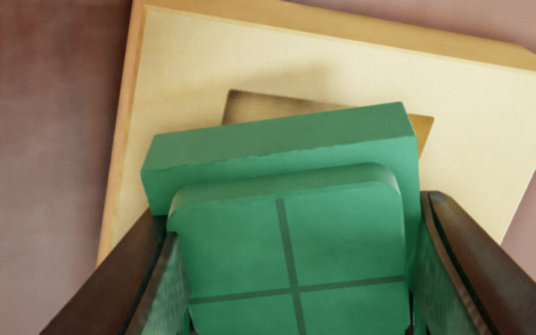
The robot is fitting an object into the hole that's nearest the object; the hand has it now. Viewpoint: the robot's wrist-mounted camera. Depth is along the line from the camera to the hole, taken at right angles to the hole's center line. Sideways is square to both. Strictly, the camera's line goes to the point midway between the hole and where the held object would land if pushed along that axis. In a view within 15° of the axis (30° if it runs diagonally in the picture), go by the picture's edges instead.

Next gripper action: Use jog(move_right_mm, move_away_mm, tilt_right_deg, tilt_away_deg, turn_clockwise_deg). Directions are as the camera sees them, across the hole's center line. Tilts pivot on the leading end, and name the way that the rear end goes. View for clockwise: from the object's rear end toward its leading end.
jog(3.7, 13.5, 13, 6, 22)
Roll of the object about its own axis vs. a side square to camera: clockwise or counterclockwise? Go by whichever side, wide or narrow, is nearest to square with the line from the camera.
counterclockwise
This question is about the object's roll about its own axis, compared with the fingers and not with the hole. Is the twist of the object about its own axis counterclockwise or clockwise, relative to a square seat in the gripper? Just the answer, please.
counterclockwise
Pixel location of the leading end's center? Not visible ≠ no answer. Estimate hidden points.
(292, 221)
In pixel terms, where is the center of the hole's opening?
(308, 199)
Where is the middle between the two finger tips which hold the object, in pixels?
(295, 232)
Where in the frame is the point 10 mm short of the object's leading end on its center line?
(294, 267)
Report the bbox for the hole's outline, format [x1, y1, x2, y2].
[187, 88, 435, 286]
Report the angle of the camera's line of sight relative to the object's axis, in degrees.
34.3
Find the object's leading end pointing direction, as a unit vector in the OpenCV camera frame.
[0.02, -0.49, 0.87]
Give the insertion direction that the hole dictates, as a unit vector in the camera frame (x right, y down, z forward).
[-0.22, -0.48, 0.85]
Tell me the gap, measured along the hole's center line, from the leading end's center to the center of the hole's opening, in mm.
21
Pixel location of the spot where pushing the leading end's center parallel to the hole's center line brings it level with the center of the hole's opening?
(259, 149)
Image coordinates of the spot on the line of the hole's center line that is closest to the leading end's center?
(349, 275)
